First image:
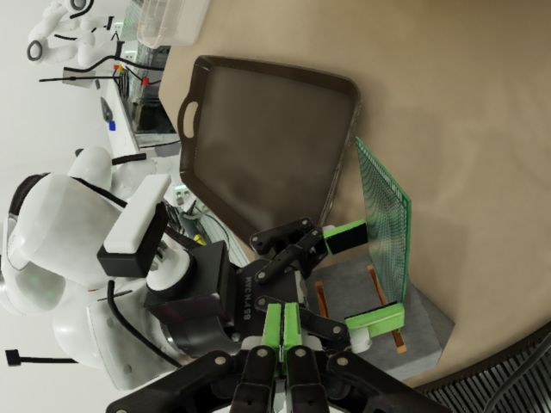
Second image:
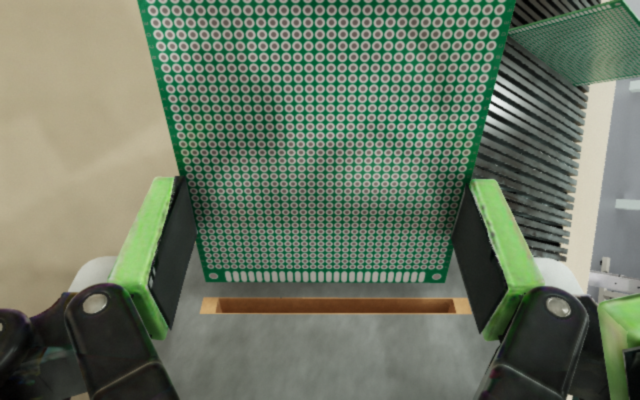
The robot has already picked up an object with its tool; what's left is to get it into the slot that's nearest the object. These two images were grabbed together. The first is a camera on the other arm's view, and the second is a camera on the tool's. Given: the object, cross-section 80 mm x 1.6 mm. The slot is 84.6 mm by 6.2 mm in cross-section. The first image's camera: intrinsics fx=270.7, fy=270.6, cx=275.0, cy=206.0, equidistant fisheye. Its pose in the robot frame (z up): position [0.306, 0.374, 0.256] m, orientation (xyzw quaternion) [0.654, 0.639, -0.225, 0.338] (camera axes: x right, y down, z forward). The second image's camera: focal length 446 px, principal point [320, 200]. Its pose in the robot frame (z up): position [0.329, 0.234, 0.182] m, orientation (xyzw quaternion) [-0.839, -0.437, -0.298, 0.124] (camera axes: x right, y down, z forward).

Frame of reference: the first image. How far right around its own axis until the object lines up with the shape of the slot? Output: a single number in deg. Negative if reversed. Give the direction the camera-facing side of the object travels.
0

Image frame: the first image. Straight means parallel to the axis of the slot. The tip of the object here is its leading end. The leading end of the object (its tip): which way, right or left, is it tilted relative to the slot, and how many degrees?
Left, 4°

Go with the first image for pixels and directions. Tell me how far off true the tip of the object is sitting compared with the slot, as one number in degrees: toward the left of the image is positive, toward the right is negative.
4°

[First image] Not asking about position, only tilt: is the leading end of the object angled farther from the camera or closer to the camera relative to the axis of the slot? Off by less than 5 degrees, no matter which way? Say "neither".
neither

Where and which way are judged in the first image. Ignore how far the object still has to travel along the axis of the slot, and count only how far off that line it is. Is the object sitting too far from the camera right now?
Yes
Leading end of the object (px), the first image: [383, 291]
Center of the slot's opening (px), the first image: [385, 304]
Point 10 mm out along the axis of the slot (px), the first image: [385, 298]
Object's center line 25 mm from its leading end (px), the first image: [383, 273]
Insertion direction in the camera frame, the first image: [0.35, 0.77, 0.54]
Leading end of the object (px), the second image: [325, 280]
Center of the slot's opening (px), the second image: [335, 305]
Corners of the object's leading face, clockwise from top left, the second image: [206, 278], [443, 279], [444, 283], [205, 282]
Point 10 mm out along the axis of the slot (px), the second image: [336, 288]
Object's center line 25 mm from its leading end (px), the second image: [325, 225]
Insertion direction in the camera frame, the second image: [0.00, 0.74, 0.67]
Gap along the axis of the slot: 14 mm
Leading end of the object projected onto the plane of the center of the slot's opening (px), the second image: [324, 304]
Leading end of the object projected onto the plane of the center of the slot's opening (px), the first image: [384, 300]
